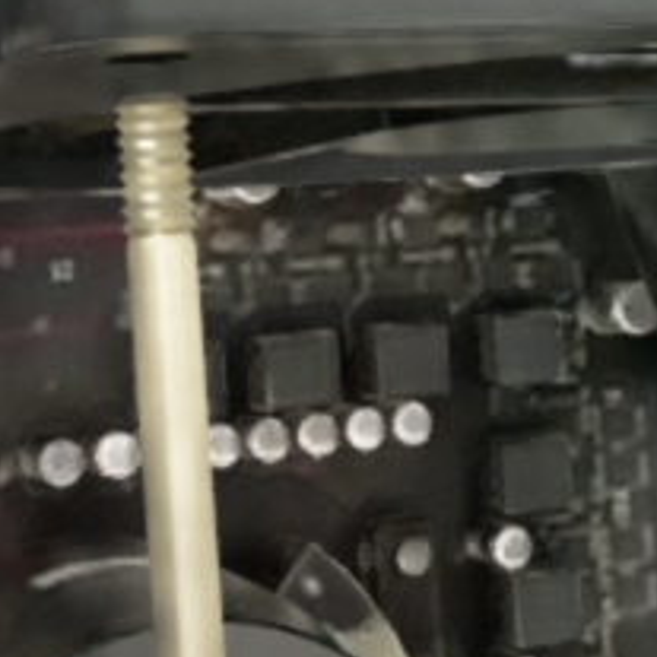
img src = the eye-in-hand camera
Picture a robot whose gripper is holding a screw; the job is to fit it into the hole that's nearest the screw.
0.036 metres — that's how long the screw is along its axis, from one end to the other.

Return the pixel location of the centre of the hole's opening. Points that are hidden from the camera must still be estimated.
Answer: [148, 57]

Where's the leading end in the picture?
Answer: [150, 94]

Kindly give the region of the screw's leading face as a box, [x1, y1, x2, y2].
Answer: [113, 91, 187, 97]

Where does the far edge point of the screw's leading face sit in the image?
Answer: [150, 96]

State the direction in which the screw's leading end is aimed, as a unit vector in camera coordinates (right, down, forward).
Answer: [-0.07, -1.00, -0.04]

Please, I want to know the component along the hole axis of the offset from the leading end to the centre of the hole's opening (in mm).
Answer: 1.9 mm

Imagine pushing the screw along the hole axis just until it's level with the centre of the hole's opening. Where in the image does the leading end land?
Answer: [147, 53]

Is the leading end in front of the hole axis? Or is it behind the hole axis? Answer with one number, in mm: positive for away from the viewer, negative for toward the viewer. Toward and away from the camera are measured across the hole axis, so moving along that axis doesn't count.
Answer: -1.7

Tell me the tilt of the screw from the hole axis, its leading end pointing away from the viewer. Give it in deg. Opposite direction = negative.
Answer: -3
